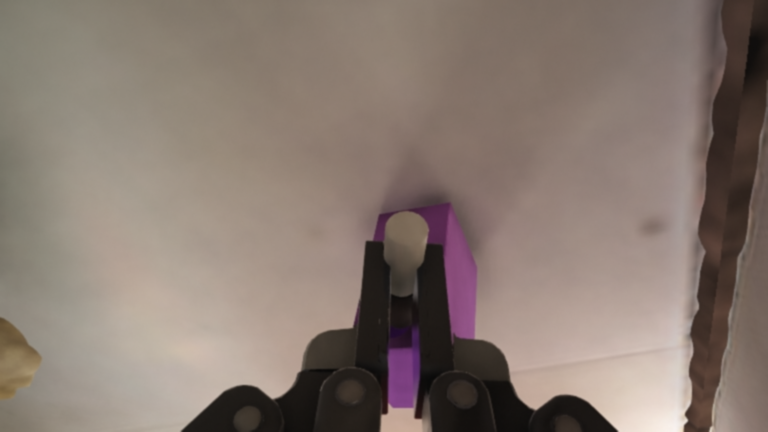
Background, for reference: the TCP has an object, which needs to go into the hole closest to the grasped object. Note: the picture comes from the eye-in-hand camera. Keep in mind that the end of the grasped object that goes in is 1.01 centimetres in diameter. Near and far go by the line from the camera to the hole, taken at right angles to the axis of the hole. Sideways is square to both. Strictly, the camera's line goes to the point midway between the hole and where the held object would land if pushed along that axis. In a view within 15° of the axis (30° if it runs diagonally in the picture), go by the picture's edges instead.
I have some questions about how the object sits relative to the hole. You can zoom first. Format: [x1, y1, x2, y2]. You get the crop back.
[320, 220, 470, 370]
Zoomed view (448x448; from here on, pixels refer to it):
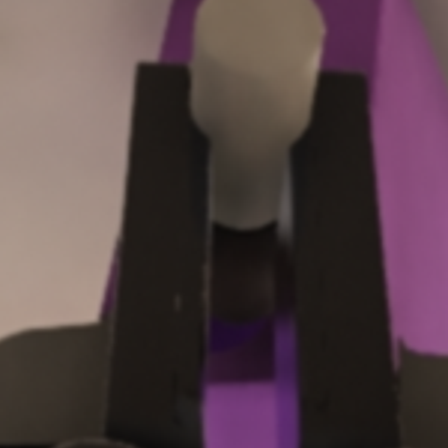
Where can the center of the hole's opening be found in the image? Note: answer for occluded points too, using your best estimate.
[222, 306]
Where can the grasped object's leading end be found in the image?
[239, 282]
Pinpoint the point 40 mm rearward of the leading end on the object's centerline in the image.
[244, 56]
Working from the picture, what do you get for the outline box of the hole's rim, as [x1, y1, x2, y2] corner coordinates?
[172, 261, 272, 353]
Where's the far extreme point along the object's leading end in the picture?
[218, 242]
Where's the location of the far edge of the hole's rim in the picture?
[200, 271]
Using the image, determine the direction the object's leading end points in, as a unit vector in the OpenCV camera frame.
[0.02, 0.60, 0.80]
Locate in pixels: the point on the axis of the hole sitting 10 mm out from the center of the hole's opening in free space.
[185, 250]
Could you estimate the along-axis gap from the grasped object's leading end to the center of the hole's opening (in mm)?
3.3 mm
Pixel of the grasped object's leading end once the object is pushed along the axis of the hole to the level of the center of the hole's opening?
[250, 299]
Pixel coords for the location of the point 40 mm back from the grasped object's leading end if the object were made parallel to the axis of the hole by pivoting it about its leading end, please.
[71, 15]
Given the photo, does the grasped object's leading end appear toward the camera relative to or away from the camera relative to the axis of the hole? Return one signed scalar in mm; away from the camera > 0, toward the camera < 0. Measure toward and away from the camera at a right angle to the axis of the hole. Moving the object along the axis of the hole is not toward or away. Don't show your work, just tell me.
-1.4
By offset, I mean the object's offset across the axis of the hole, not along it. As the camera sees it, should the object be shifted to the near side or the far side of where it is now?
the far side
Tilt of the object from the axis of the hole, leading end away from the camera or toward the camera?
away
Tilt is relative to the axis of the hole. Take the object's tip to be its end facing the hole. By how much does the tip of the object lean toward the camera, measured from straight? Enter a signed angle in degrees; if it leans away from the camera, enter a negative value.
-18.5°
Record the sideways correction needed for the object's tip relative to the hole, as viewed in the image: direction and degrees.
Right, 13.9°
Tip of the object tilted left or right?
Left
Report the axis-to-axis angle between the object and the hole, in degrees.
23.0 degrees
